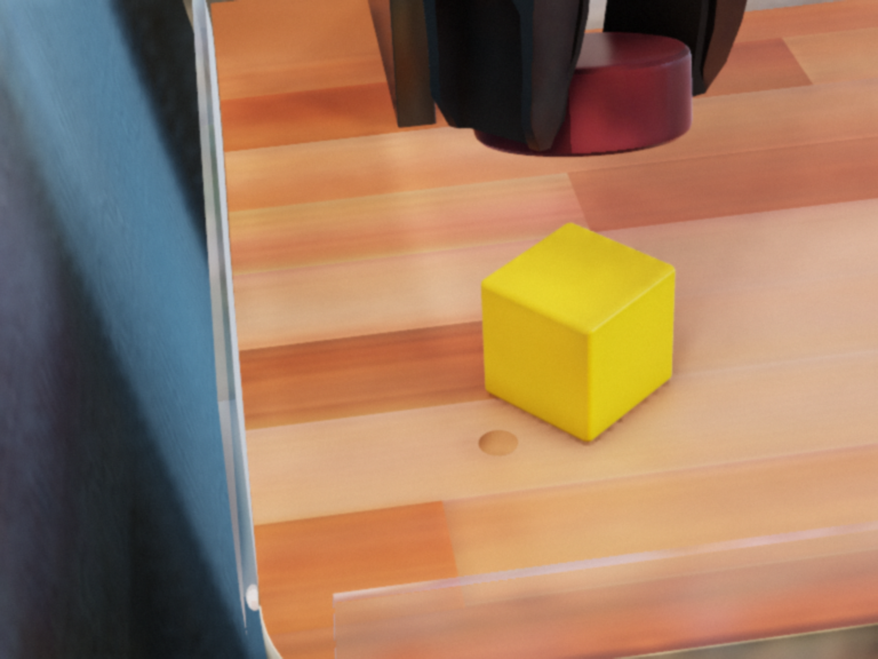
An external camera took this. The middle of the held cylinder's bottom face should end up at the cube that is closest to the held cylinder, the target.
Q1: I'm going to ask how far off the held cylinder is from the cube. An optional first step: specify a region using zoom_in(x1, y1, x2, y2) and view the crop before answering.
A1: zoom_in(380, 0, 830, 450)
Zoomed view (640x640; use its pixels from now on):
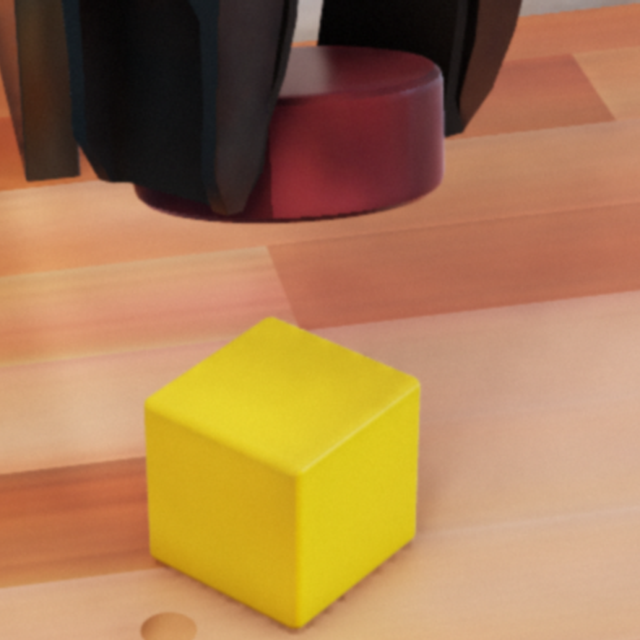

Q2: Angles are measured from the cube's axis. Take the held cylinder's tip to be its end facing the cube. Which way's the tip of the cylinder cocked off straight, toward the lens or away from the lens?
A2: Toward

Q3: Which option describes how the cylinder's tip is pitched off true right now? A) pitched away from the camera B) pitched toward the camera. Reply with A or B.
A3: B

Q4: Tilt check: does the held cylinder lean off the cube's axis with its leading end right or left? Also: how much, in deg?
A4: Right, 2°

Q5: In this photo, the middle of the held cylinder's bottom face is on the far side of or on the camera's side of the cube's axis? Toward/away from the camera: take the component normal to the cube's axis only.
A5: Camera's side
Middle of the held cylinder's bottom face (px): (288, 191)
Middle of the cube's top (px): (281, 388)
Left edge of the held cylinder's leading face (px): (135, 198)
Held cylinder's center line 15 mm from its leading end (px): (284, 81)
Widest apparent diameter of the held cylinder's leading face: 307 px
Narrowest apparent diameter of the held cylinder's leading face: 66 px
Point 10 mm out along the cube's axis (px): (281, 329)
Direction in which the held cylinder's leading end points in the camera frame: [0.06, 0.95, 0.31]

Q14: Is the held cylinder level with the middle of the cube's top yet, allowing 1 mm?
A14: No
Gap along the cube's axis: 33.5 mm
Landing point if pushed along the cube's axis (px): (289, 394)
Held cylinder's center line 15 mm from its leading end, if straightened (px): (288, 92)
